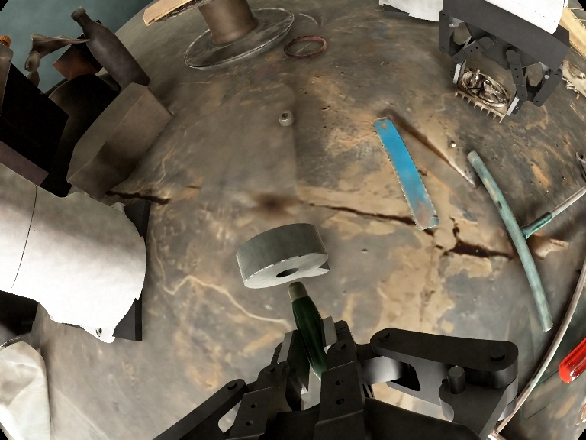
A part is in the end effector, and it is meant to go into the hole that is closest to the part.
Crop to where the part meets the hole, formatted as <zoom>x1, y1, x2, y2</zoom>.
<zoom>230, 240, 330, 340</zoom>
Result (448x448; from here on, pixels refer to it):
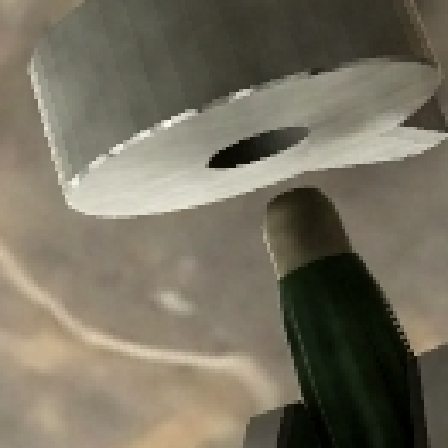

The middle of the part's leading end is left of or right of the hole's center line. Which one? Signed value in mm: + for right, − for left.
+2.0

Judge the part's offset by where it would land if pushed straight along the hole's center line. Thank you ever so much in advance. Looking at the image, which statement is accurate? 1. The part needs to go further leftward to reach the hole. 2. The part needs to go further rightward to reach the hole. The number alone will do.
1

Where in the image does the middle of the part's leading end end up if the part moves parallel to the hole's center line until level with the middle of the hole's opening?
(272, 146)

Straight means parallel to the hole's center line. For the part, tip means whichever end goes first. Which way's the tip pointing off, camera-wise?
Away from the camera.

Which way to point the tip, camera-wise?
Toward the camera.

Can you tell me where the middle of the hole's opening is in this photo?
(258, 148)

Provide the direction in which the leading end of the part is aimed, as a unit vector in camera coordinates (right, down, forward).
[-0.32, -0.77, 0.55]

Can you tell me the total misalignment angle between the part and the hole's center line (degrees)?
9°
